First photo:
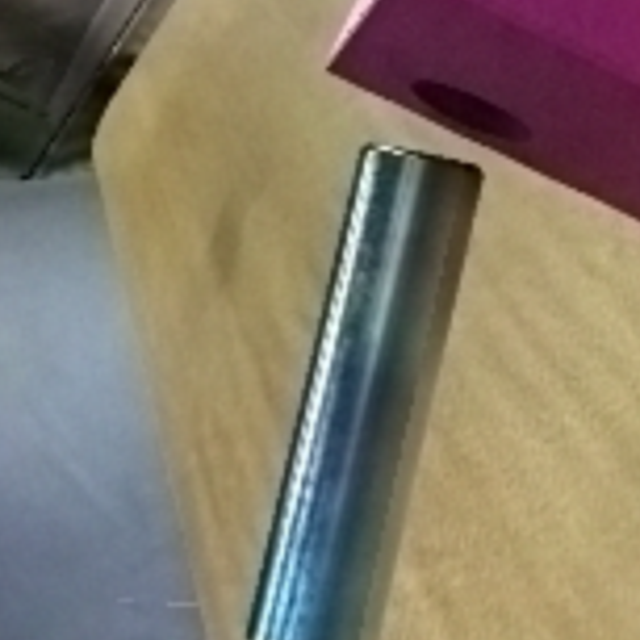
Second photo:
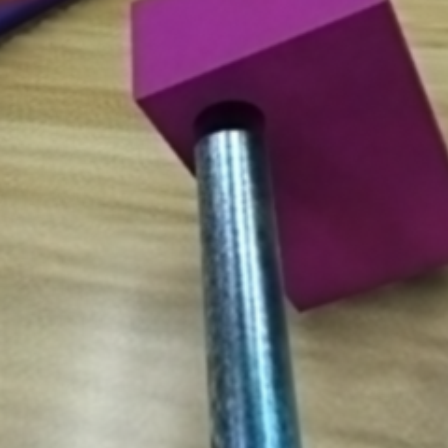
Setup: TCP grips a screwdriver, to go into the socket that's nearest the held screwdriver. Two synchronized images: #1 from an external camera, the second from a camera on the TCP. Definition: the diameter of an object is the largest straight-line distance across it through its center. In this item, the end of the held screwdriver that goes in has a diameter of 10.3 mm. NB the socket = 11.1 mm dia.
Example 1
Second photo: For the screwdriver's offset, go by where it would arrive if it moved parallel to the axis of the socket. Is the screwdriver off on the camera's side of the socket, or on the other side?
the camera's side
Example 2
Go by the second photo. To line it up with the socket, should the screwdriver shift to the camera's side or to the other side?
the other side
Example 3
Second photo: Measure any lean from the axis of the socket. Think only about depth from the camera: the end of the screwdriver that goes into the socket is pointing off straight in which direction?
Toward the camera
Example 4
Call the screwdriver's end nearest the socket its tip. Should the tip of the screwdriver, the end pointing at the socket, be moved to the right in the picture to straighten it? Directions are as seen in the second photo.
No
